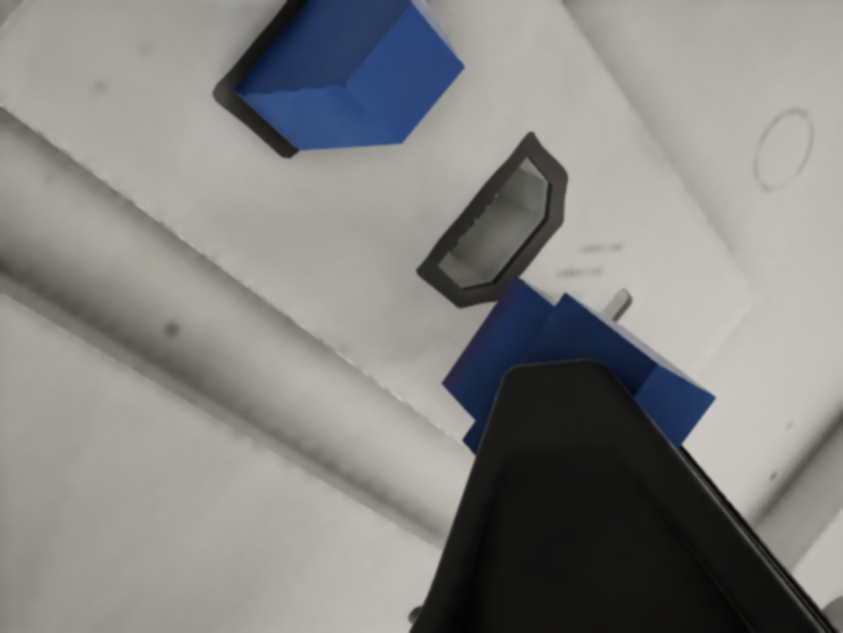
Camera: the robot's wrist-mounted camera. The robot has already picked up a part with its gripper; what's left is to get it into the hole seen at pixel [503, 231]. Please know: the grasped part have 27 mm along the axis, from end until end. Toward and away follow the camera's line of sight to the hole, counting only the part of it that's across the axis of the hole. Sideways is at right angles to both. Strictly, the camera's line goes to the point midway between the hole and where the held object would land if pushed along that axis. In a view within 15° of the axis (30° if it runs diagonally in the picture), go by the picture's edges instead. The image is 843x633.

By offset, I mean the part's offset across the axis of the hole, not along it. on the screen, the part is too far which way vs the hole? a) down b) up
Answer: a
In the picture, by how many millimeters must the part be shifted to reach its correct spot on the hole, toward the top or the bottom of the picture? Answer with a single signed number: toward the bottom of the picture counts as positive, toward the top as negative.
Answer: -12 mm
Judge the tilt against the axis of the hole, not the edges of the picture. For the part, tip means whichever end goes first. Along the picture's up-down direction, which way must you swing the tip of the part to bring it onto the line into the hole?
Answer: Downward
